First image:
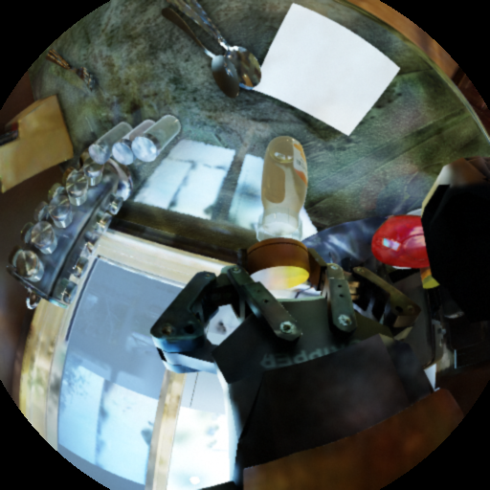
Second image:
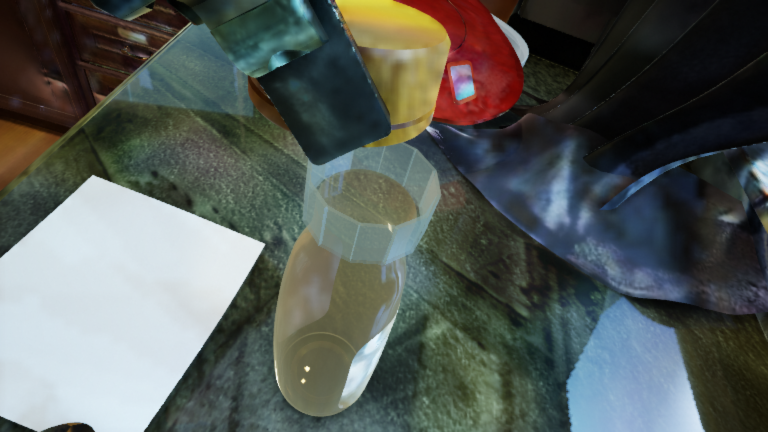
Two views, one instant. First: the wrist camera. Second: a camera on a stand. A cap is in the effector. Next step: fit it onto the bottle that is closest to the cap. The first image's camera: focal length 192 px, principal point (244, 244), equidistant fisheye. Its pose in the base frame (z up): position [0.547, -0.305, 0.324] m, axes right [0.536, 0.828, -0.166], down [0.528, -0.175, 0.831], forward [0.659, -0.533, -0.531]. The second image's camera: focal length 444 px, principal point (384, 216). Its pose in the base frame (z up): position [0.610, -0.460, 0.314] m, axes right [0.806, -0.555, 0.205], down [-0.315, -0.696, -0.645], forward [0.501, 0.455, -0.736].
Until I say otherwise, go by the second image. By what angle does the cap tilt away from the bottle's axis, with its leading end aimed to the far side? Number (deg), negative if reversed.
-9
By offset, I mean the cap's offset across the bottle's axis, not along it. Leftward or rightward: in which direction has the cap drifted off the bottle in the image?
Leftward
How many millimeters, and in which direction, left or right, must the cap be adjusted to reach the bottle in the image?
15.0 mm, right
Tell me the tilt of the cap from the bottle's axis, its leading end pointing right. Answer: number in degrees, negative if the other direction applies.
3
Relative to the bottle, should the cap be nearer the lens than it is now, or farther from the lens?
Farther
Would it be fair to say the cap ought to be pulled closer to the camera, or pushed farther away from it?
pushed
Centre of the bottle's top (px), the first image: (279, 236)
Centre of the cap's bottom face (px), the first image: (276, 254)
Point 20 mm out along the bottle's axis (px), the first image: (277, 253)
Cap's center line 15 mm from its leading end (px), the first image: (278, 270)
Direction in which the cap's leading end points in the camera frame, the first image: [0.00, -0.83, 0.56]
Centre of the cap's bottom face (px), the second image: (342, 99)
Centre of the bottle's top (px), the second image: (375, 175)
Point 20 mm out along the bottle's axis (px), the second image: (387, 130)
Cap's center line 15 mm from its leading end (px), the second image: (349, 46)
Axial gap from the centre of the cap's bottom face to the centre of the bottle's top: 30.5 mm
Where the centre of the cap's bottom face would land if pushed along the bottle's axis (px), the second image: (330, 174)
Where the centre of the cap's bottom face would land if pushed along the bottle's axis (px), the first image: (278, 227)
